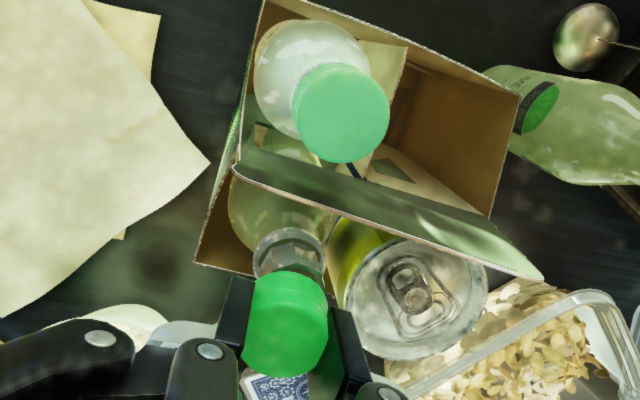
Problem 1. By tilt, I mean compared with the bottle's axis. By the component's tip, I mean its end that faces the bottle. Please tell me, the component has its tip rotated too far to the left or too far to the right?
Too far to the right.
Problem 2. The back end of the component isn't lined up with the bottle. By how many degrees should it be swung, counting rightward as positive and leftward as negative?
+6°
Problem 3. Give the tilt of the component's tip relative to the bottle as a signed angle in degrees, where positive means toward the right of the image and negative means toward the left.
+6°
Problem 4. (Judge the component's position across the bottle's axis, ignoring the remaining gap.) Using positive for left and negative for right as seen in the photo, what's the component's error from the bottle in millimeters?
+3.1 mm
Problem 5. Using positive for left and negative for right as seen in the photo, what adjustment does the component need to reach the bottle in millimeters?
-3.1 mm
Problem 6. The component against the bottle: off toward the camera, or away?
away
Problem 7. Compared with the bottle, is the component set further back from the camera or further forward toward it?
Further back
